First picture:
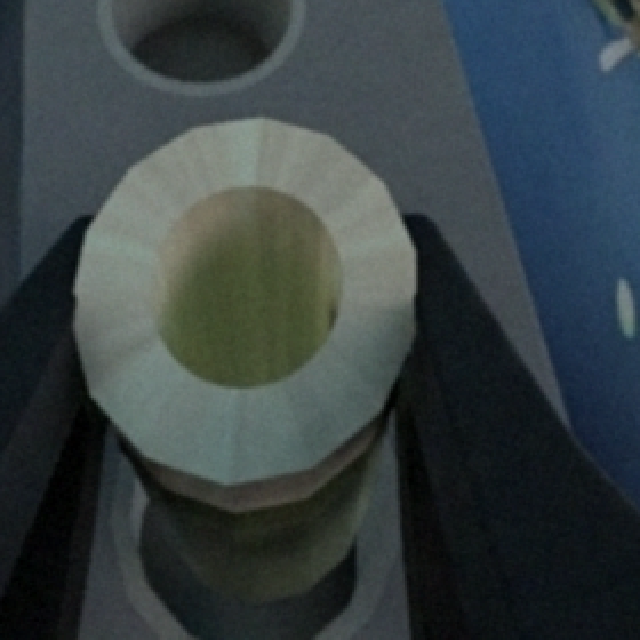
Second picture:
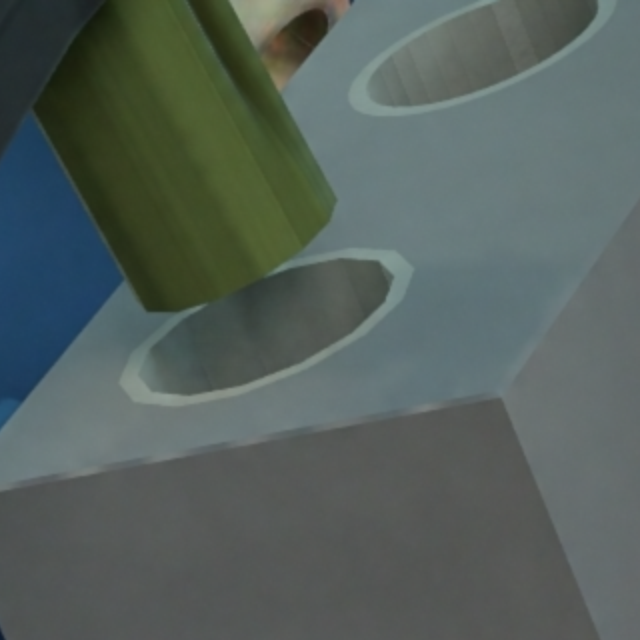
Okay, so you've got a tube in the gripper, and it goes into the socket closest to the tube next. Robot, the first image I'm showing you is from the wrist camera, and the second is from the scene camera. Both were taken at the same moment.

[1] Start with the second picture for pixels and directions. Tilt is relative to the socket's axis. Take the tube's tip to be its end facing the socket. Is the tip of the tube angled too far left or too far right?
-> Too far right
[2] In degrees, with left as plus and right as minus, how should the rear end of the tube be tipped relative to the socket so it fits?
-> -6°
